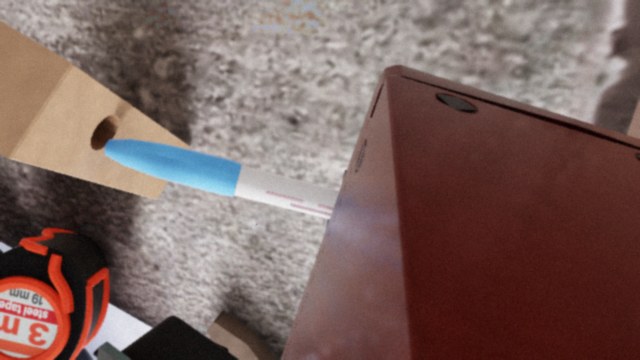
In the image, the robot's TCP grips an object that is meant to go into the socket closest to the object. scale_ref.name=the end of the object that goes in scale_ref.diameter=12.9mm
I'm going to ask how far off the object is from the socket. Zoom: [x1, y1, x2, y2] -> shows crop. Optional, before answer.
[70, 90, 250, 270]
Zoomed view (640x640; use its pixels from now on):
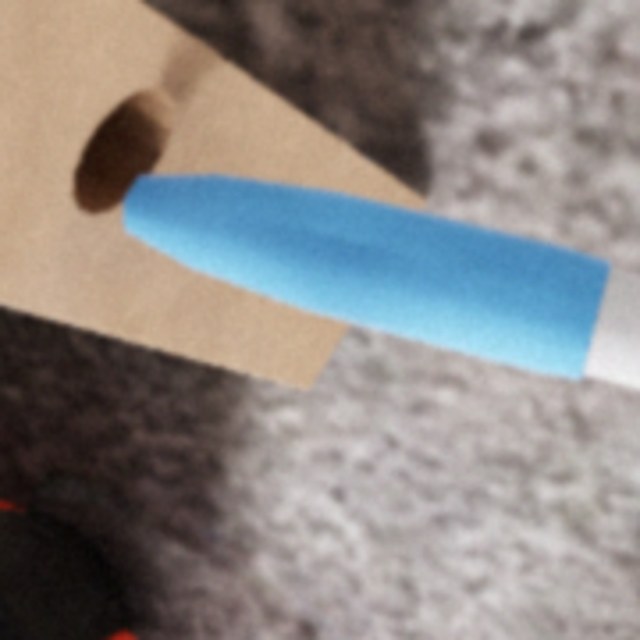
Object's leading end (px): (123, 200)
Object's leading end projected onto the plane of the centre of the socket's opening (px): (109, 192)
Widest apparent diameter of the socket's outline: 145 px
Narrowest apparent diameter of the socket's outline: 70 px
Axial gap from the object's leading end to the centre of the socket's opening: 0.0017 m
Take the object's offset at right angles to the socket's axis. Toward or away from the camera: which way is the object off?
Away from the camera
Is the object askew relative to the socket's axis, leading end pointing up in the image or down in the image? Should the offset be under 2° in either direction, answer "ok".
Down
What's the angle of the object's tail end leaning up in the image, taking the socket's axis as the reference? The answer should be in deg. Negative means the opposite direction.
17
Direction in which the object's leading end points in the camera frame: [-0.96, -0.25, -0.12]
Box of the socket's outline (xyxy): [72, 86, 175, 214]
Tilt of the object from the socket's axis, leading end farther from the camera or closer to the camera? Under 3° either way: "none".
Closer
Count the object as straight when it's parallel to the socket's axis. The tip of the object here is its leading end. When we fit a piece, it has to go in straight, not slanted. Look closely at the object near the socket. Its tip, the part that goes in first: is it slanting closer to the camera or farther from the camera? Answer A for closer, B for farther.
A
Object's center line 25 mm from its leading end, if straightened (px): (330, 326)
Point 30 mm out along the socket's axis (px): (376, 302)
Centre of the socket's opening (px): (125, 151)
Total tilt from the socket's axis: 20°
